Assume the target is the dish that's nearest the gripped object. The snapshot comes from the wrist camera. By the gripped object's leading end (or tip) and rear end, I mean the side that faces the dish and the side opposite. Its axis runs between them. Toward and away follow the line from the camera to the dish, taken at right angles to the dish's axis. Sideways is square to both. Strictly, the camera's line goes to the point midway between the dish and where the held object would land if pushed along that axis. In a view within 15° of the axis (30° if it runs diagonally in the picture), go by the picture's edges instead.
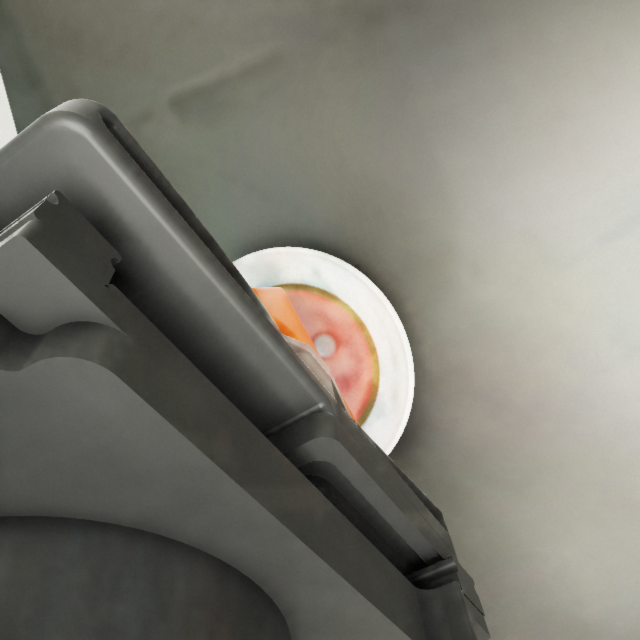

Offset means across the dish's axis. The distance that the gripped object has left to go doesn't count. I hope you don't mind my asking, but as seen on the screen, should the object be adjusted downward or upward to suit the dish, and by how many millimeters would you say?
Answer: Upward, 3 mm
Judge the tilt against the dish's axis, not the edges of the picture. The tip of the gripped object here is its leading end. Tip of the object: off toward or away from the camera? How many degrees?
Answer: Away, 6°
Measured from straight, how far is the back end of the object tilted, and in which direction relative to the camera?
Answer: 6°, toward the camera
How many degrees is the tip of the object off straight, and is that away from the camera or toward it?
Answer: 6°, away from the camera
